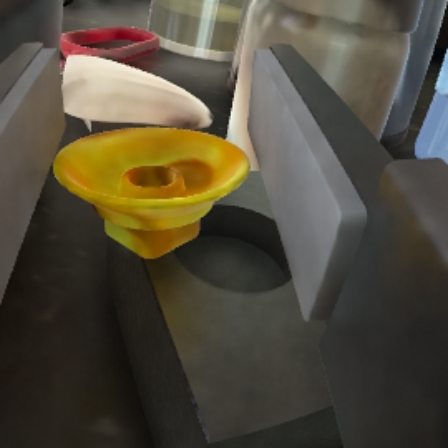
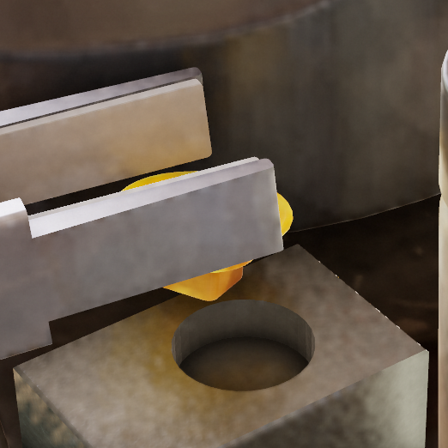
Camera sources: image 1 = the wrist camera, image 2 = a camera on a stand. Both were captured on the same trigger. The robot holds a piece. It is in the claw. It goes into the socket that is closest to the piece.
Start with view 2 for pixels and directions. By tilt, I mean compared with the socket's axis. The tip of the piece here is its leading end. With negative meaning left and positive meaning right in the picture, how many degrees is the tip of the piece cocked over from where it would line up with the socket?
-6°

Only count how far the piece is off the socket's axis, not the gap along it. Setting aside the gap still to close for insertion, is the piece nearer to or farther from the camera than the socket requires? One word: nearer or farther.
farther

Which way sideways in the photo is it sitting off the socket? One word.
left

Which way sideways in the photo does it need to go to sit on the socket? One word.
right

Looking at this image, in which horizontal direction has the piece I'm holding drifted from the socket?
To the left.

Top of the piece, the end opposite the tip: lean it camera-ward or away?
Camera-ward

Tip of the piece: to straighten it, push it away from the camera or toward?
Away
